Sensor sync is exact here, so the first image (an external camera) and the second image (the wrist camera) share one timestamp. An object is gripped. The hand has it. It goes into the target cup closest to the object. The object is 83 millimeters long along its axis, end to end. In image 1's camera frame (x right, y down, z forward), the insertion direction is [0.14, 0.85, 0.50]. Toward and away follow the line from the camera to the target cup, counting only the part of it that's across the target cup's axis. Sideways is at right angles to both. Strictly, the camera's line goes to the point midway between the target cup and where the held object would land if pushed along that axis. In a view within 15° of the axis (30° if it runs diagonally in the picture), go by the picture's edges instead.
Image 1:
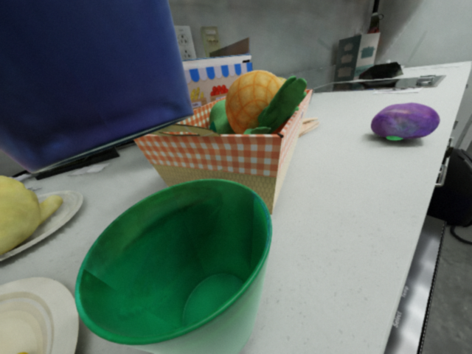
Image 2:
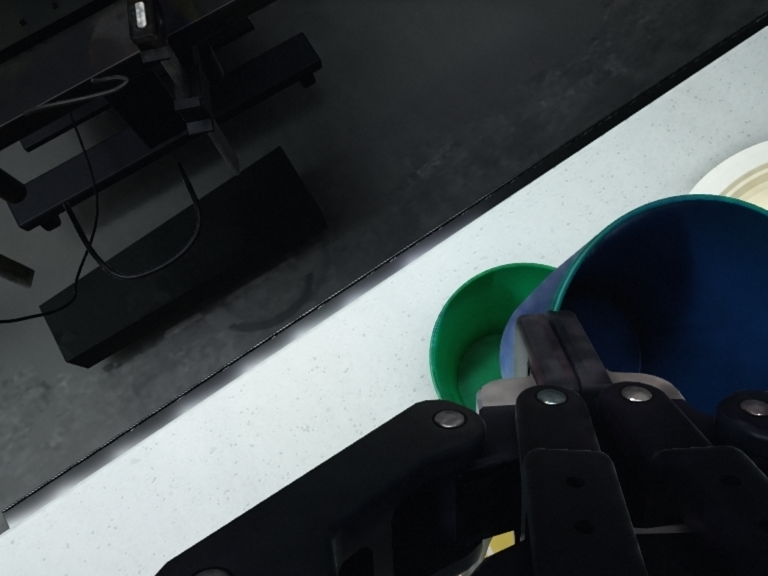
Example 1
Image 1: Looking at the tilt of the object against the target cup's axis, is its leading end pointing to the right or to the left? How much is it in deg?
Right, 5°

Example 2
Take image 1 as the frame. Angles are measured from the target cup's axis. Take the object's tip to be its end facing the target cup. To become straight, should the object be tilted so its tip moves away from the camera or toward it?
It should be tilted so its tip moves away from the camera.

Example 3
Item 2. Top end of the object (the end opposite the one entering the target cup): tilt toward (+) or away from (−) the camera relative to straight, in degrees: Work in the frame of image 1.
-12°

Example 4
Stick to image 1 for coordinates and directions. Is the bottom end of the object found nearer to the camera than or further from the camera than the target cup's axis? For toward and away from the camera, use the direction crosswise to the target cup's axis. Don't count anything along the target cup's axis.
Further

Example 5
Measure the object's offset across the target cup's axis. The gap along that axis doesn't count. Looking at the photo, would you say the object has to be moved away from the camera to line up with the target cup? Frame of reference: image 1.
No

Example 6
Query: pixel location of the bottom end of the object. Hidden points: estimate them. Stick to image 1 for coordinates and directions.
(127, 140)

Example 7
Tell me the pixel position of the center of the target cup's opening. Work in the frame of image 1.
(182, 225)

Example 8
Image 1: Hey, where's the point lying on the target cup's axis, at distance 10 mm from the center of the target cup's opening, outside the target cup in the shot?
(174, 208)

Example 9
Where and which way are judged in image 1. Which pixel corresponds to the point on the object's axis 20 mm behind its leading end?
(92, 80)

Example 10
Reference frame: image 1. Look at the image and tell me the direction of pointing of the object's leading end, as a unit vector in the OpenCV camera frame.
[0.33, 0.87, 0.36]

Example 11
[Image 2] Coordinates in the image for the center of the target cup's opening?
(527, 357)

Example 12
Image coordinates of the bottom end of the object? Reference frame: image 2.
(571, 357)

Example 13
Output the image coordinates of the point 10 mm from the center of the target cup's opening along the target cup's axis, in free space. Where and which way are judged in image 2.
(531, 353)

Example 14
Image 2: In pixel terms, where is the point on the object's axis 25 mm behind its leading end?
(602, 358)

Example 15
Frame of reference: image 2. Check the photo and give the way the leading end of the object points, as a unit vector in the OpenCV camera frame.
[-0.13, 0.08, 0.99]

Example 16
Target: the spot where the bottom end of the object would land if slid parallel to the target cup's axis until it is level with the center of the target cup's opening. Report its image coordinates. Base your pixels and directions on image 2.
(550, 372)

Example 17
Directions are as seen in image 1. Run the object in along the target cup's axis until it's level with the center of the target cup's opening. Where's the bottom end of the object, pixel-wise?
(165, 219)

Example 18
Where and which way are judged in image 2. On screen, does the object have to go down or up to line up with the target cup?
Up

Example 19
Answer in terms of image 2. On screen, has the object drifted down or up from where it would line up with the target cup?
Down

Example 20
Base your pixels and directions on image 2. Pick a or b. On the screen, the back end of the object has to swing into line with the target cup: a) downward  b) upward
b

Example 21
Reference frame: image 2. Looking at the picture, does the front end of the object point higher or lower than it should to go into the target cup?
higher
